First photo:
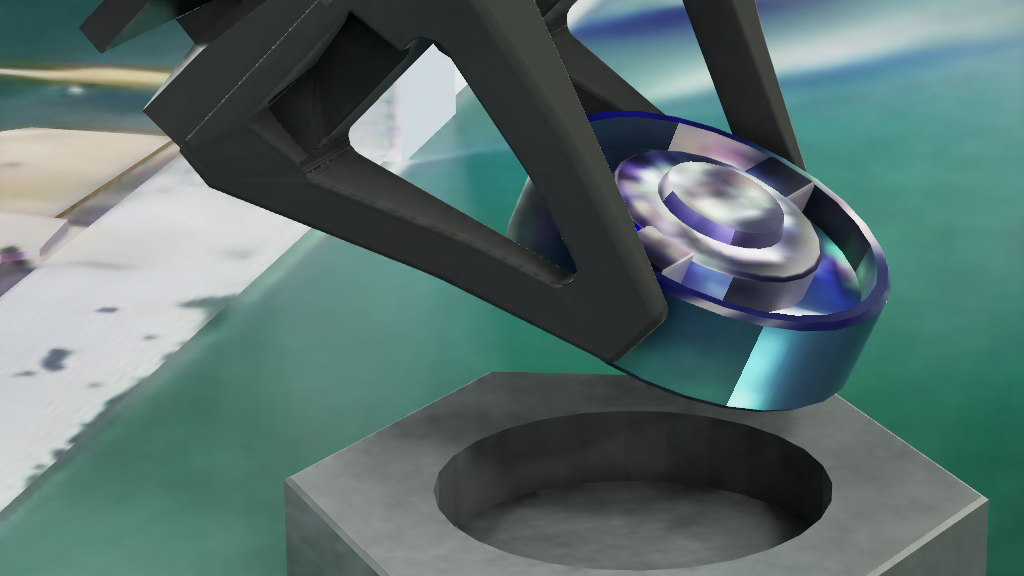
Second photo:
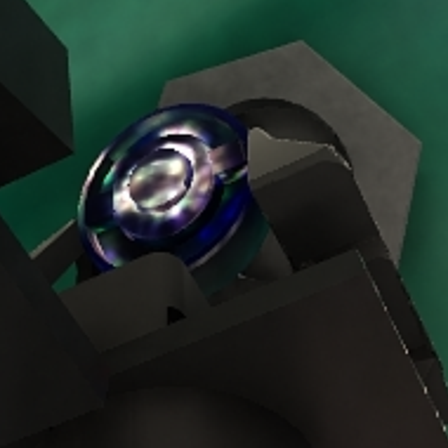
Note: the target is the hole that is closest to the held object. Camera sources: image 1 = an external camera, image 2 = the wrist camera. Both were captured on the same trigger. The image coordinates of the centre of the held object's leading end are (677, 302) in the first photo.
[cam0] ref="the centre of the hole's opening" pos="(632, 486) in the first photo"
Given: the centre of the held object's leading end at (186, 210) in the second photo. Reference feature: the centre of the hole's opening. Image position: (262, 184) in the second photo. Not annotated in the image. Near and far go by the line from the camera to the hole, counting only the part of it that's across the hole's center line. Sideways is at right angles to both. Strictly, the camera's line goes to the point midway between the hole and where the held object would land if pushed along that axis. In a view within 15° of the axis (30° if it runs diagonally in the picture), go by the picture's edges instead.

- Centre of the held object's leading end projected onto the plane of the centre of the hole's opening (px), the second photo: (206, 217)
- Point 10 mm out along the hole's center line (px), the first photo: (632, 432)
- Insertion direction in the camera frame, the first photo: [0.01, 0.94, 0.35]

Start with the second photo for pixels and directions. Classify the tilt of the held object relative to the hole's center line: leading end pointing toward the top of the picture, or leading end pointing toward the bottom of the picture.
Down

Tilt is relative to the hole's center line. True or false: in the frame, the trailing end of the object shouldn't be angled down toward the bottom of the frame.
False
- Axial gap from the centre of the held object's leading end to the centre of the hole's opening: 24.5 mm
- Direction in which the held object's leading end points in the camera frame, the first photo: [-0.34, 0.81, 0.48]
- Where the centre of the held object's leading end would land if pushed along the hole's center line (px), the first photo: (677, 432)

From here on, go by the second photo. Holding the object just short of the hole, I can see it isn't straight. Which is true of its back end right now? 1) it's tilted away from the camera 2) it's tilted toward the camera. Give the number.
1

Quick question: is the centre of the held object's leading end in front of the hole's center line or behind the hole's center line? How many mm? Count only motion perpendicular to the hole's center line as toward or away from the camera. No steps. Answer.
Behind, 13.8 mm

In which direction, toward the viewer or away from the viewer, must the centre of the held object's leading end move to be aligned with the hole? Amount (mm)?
Toward, 13.8 mm
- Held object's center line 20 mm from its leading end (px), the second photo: (161, 180)
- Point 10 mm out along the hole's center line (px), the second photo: (257, 180)

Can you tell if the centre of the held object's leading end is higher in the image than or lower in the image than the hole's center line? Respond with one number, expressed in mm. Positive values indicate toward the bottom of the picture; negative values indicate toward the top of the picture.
21.0

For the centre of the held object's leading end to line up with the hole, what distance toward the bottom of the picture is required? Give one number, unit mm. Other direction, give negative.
-21.0
